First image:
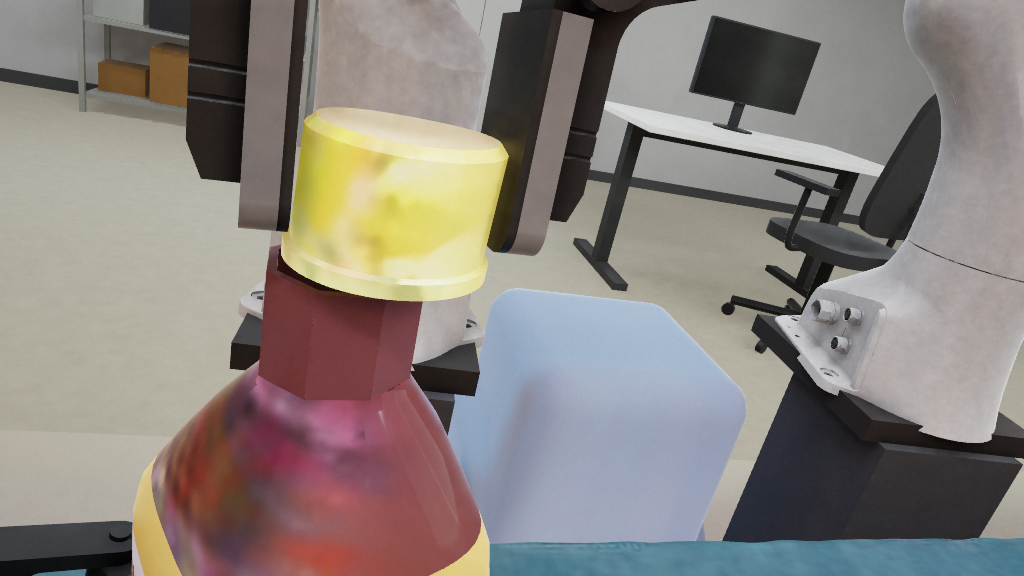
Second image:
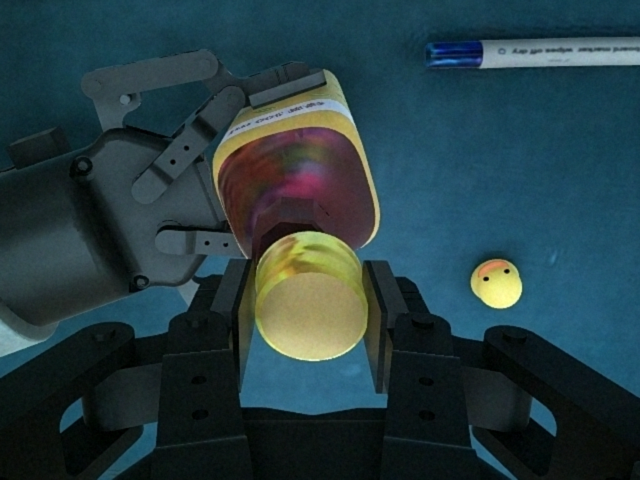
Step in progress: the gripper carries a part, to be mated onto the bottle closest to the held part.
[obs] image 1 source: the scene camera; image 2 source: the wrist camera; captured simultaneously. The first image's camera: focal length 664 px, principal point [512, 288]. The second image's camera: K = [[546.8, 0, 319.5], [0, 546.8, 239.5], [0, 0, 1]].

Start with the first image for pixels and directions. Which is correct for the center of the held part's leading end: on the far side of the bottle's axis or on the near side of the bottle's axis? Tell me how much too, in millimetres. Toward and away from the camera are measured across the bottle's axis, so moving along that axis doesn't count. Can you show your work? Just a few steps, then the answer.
The first image: leading end at [385, 263], bottle at [347, 264]
The second image: leading end at [309, 279], bottle at [292, 256]
Let g be the gap along the axis, d the offset away from the first image's camera, and s the offset to the right in the first image
s ≈ 6.3 mm
In the first image it looks 1.1 mm out along the axis: 0.93 g + 0.37 d - 0.01 s = 1.1
In the second image it looks 6.6 mm out along the axis: 0.44 g - 0.89 d + 0.12 s = 6.6
Solving: g = 3.2 mm, d = -5.0 mm
So: Near side, 5.0 mm
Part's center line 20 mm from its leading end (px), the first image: [405, 144]
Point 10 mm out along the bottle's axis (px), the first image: [354, 210]
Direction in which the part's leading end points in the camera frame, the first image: [-0.22, 0.91, 0.35]
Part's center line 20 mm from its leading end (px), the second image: [310, 312]
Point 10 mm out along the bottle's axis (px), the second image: [291, 271]
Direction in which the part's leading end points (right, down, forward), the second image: [-0.03, -0.40, 0.92]
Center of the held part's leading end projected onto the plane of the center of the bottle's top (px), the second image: [309, 274]
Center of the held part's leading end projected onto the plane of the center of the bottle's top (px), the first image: [383, 281]
